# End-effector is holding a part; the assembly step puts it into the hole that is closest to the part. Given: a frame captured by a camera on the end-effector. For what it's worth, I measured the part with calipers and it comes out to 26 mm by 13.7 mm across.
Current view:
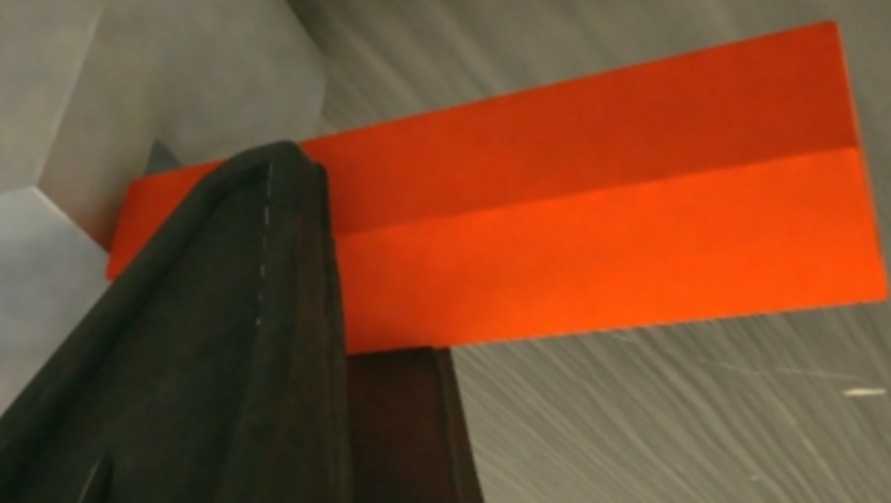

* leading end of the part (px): (178, 279)
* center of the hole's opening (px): (200, 241)
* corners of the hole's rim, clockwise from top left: (155, 135), (260, 252), (241, 340), (126, 229)
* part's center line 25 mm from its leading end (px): (354, 251)
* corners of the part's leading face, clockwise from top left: (127, 179), (241, 281), (224, 372), (101, 278)
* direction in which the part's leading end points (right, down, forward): [-0.85, 0.15, 0.50]
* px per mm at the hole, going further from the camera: 4.2
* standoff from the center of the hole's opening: 1.2 mm
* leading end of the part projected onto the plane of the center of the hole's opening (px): (170, 281)
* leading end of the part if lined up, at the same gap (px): (207, 240)
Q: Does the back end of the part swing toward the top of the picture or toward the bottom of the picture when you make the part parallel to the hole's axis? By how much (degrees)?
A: 0°
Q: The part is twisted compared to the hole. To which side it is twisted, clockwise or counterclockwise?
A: Counterclockwise
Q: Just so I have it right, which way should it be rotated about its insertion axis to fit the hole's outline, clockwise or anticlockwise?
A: Clockwise
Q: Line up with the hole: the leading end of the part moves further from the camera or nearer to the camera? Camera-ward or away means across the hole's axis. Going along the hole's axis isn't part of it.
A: further
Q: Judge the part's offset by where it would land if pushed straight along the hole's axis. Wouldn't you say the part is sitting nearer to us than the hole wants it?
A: Yes
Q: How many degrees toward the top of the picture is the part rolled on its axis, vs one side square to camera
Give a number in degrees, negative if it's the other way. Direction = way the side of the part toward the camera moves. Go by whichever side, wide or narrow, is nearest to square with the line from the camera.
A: 34
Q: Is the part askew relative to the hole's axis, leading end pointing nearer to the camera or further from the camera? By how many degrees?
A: 1° further
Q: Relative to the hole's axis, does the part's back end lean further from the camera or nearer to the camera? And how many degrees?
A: 1° nearer
